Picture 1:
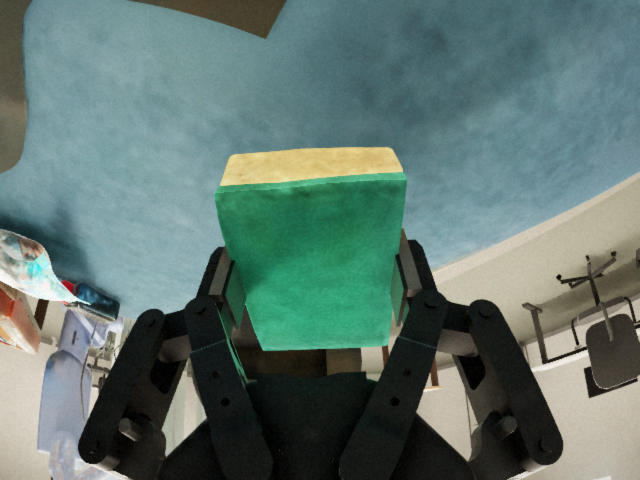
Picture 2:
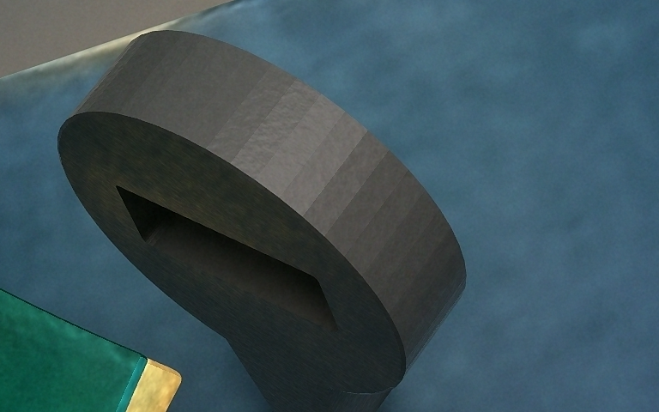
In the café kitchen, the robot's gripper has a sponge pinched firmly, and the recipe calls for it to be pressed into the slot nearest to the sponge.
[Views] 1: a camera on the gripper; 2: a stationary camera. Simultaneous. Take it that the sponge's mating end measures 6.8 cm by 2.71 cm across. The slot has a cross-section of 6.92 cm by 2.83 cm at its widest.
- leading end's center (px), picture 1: (323, 331)
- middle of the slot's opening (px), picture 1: (272, 358)
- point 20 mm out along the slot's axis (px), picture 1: (266, 352)
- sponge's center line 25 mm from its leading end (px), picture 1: (321, 302)
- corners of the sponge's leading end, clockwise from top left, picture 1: (266, 314), (381, 309), (387, 347), (261, 352)
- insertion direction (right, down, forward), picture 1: [0.04, 0.52, 0.85]
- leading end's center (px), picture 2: (70, 319)
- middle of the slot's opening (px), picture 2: (227, 259)
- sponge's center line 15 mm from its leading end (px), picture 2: (45, 368)
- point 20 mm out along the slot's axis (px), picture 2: (184, 315)
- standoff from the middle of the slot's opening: 32.3 mm
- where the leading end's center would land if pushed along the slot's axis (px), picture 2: (139, 232)
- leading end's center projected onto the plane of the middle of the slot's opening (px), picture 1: (325, 344)
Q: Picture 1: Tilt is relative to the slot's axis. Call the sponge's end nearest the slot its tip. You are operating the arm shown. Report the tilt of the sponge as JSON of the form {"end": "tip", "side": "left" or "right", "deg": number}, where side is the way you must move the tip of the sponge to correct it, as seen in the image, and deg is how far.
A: {"end": "tip", "side": "left", "deg": 2}
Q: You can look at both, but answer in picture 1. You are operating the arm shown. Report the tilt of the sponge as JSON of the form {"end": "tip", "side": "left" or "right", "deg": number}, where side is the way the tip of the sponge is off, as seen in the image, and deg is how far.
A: {"end": "tip", "side": "right", "deg": 2}
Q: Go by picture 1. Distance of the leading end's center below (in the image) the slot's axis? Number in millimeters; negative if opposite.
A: -9.9
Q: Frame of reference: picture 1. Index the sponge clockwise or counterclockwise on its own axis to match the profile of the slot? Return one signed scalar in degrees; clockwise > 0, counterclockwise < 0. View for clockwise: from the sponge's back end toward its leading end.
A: -1
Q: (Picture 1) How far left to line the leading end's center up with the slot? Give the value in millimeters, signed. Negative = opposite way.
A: 33.9
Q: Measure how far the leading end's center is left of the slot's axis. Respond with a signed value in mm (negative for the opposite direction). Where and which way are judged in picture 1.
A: -33.9
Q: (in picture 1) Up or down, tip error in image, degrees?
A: Down 19°
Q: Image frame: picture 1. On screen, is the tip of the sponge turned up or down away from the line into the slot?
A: down
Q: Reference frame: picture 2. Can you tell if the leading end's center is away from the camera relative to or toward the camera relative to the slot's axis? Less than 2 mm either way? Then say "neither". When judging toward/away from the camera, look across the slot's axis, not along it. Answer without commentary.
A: away
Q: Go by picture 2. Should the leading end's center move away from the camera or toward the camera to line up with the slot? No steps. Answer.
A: toward
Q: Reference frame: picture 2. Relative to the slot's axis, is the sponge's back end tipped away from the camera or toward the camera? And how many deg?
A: away, 15°
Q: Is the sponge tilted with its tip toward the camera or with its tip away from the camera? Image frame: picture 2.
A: It's tilted 15° with its tip toward the camera.
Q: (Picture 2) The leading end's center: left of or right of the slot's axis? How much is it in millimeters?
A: left, 23.6 mm
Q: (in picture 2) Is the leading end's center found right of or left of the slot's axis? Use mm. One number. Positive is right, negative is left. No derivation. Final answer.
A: -23.6
